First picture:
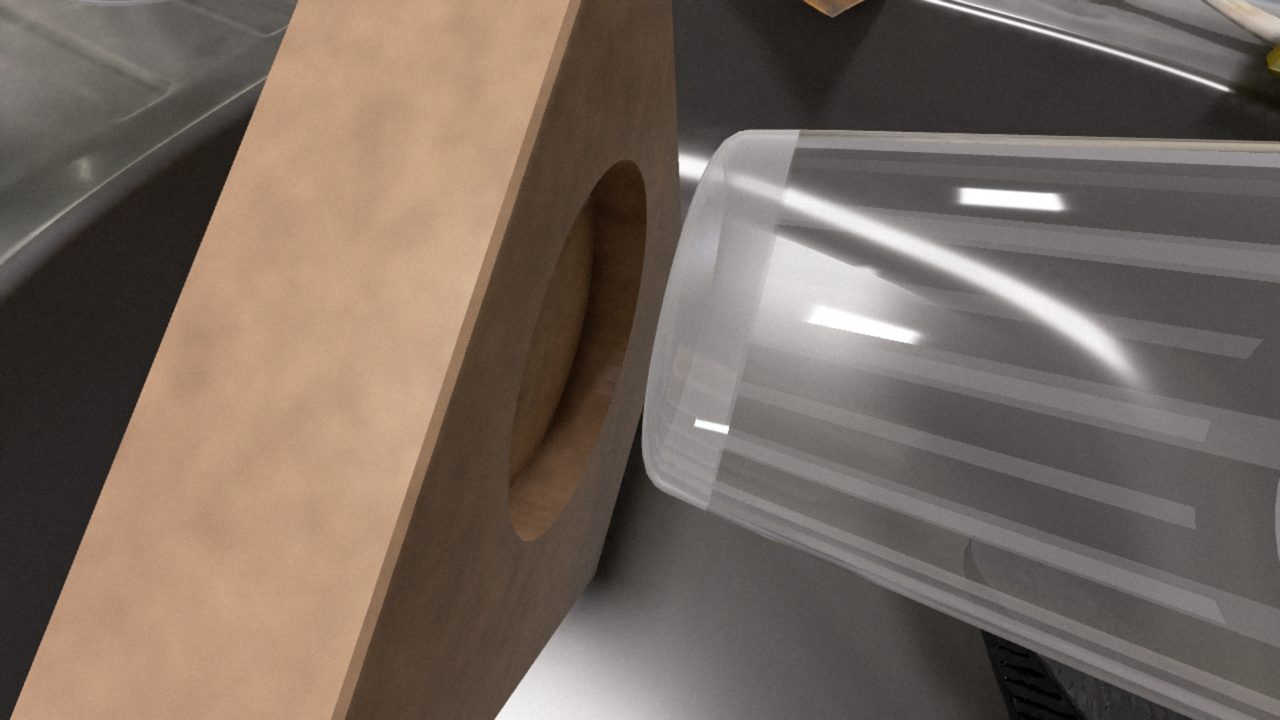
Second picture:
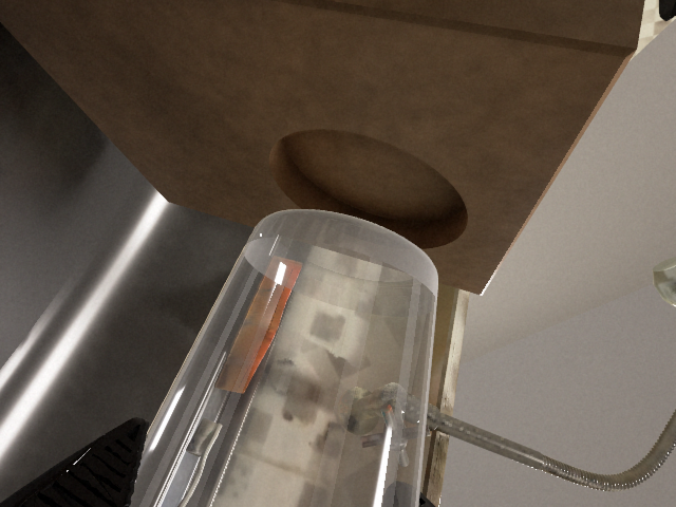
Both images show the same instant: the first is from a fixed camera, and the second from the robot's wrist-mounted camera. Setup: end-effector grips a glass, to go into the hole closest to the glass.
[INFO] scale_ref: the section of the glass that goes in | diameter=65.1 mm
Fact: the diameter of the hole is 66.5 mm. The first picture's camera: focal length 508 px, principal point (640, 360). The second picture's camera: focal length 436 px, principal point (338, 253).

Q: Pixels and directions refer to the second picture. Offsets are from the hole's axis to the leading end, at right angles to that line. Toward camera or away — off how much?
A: 11.9 mm away from the camera.
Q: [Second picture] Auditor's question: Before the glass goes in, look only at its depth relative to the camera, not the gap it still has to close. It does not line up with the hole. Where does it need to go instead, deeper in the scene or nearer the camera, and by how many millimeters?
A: Nearer the camera, 11.9 mm
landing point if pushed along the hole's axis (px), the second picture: (361, 215)
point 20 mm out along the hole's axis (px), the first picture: (701, 383)
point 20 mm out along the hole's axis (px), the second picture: (343, 253)
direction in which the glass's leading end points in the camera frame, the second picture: [0.27, -0.90, 0.34]
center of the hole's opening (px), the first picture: (594, 353)
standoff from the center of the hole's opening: 14.4 mm
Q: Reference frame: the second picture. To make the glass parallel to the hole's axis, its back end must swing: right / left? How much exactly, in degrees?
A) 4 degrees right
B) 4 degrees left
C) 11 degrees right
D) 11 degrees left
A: B
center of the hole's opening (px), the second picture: (364, 199)
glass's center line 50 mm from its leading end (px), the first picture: (986, 381)
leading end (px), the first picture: (688, 314)
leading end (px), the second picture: (347, 250)
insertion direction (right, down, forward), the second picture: [0.35, -0.88, 0.33]
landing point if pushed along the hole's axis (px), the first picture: (613, 295)
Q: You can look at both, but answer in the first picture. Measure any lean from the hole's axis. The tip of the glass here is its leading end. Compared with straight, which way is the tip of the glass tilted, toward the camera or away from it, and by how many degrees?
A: Away from the camera, 4°
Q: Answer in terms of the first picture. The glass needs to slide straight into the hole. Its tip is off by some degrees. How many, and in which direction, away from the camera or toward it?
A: 4 degrees, away from the camera.
